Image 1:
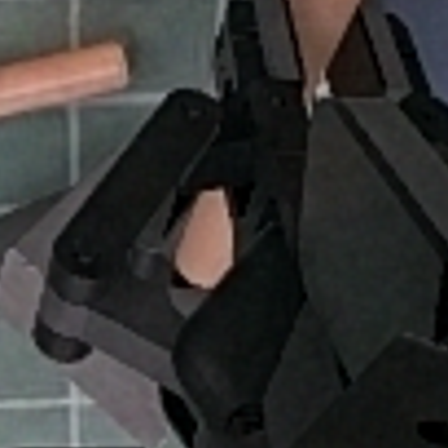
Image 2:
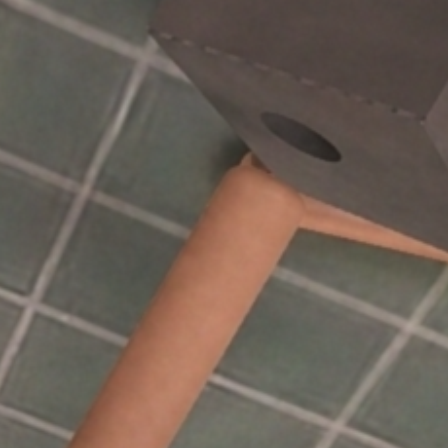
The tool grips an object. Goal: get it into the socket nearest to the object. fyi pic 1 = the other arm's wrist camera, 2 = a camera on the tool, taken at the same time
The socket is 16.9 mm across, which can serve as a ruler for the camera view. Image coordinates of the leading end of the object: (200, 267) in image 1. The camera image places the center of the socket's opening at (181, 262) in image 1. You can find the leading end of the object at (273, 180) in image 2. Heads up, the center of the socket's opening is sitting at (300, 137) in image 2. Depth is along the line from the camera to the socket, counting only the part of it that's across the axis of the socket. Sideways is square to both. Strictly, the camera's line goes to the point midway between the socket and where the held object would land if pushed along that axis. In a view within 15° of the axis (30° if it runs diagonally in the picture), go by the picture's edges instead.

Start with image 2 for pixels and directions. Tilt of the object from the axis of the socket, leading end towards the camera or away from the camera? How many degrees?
5 deg towards
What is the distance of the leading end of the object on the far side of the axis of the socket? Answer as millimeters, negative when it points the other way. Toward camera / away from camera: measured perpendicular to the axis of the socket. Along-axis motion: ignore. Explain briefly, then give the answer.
Image 2: leading end at (273, 180), socket at (300, 137)
Image 1: leading end at (200, 267), socket at (181, 262)
Let g be the gap along the axis, d the offset away from image 2's camera, and s the offset to the right in image 2
s ≈ -0.2 mm
In image 2 it looks 8.5 mm out along the axis: 0.97 g + 0.25 d = 8.5
In image 1 it looks 5.3 mm across the axis (right is positive): -0.71 d - 0.7 s = 5.3
Solving: g = 10.6 mm, d = -7.3 mm
So: -7.3
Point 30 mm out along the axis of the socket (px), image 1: (210, 210)
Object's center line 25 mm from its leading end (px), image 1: (223, 217)
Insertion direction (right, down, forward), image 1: [-0.12, 0.61, 0.79]
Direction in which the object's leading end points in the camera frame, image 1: [-0.10, 0.67, 0.74]
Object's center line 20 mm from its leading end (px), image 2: (215, 279)
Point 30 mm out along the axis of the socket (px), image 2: (215, 279)
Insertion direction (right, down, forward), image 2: [0.51, -0.86, -0.03]
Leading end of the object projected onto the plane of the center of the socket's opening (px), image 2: (304, 127)
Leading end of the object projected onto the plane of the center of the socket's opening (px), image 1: (190, 284)
